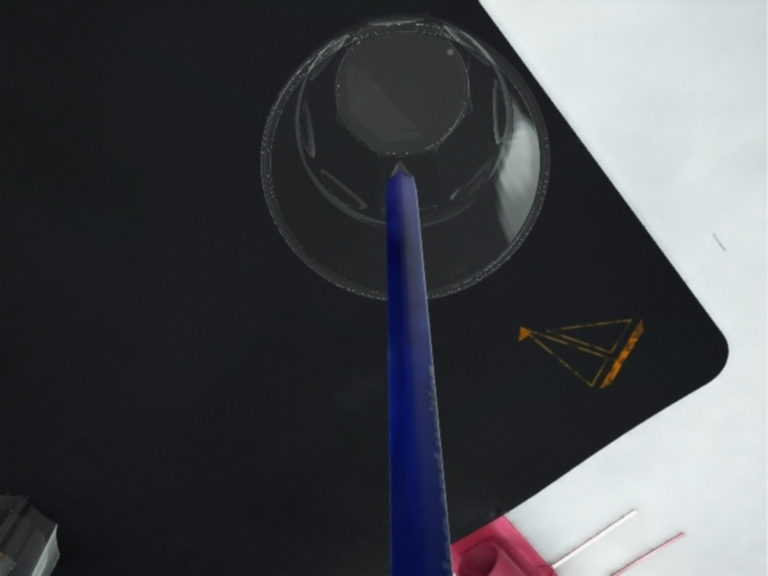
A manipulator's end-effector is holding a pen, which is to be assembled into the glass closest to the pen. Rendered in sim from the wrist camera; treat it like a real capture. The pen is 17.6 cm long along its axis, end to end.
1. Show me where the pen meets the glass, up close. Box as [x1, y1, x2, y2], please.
[120, 0, 590, 470]
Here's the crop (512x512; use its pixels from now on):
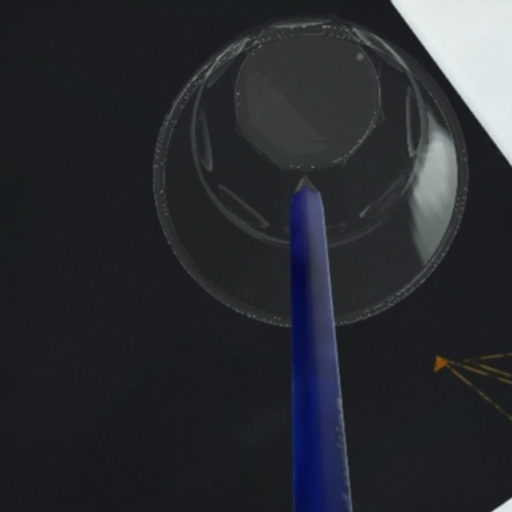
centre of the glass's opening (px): (310, 188)
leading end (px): (304, 175)
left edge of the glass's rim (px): (162, 192)
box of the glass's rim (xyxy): [163, 34, 458, 320]
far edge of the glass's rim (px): (313, 321)
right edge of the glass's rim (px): (459, 183)
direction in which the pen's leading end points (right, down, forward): [0.00, -0.51, 0.86]
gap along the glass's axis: 5.9 mm
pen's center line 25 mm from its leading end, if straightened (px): (305, 208)
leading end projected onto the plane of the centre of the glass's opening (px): (304, 168)

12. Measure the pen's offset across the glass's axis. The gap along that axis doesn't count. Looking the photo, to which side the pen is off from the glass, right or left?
Left

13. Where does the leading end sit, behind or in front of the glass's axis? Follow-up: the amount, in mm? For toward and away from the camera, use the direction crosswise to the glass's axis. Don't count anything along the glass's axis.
5.0 mm in front

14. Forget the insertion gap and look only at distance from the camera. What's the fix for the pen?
Move it away from the camera.

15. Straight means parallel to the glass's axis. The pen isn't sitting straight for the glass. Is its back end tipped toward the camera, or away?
Away

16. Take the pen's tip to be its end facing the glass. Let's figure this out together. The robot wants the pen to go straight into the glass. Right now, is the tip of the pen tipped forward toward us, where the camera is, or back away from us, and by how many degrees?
Forward toward us, 5 degrees.

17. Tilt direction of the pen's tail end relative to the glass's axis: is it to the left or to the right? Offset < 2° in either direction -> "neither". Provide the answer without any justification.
neither

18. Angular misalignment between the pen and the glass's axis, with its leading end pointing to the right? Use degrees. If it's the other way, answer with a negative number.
-1
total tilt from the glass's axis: 5°
